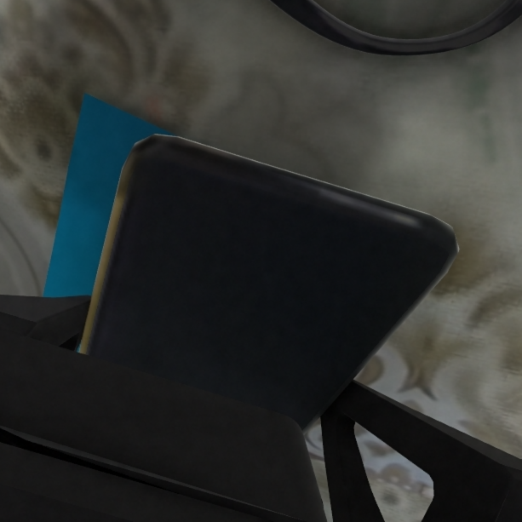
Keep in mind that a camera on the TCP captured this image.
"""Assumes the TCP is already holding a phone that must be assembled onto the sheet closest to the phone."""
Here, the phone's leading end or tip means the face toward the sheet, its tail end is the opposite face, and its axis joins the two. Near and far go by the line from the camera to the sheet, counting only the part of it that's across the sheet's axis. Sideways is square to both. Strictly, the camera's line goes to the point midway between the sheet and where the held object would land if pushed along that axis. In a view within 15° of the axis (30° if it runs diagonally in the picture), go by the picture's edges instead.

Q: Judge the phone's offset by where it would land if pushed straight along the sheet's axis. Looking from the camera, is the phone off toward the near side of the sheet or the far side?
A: Near side
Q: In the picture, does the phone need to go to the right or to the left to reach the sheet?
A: It needs to go to the left.
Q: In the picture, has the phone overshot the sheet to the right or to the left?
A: It has overshot to the right.
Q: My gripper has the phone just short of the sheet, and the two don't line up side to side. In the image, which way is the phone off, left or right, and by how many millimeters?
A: Right, 30 mm
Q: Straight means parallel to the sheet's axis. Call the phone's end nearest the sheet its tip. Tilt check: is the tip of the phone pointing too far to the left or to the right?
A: left
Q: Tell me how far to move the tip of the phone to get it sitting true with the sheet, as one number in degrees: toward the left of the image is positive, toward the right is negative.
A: -13°
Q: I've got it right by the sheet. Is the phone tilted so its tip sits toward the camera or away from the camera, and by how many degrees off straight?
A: Tip toward the camera, 4°
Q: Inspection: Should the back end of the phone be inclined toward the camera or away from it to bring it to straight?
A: The back end should be inclined 4° toward the camera.
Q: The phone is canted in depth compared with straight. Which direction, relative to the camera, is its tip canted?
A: Toward the camera
